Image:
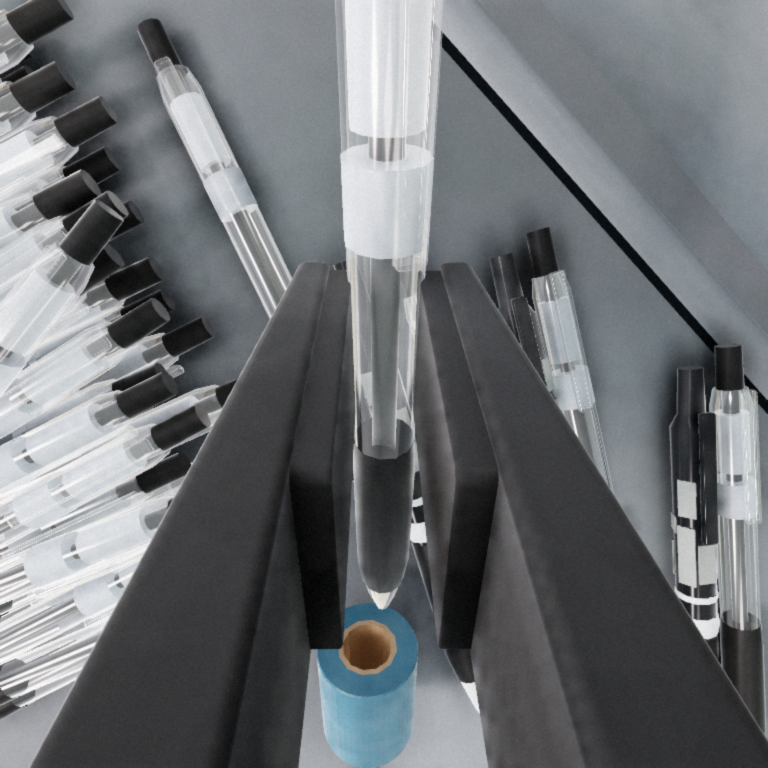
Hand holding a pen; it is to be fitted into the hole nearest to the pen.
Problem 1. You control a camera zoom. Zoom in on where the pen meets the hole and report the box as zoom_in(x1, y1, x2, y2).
zoom_in(250, 468, 550, 768)
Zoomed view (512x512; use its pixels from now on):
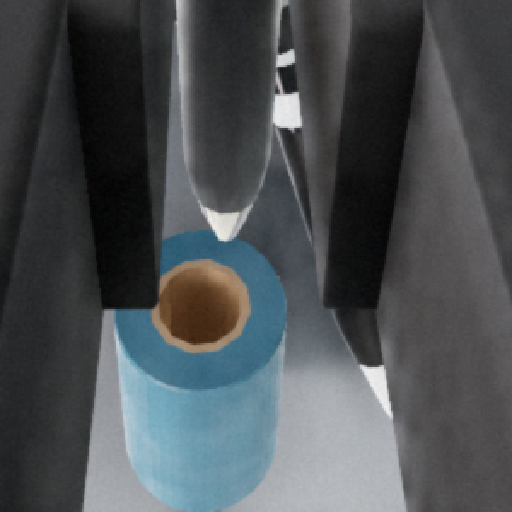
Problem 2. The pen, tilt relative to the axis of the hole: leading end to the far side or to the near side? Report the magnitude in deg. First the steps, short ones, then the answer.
If it were straight, the pen would be seen about 37° from end-on
It's seen about 27° from end-on
Its back end leans 37 - 27 = 10° to the near side, so its leading end points to the far side
Final answer: 10° to the far side
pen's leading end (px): (225, 234)
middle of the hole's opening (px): (200, 304)
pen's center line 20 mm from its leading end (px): (226, 155)
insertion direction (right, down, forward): [-0.01, 0.86, 0.51]
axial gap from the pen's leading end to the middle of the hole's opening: 15.8 mm
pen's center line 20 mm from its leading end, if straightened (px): (226, 132)
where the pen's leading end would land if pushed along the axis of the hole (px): (225, 303)
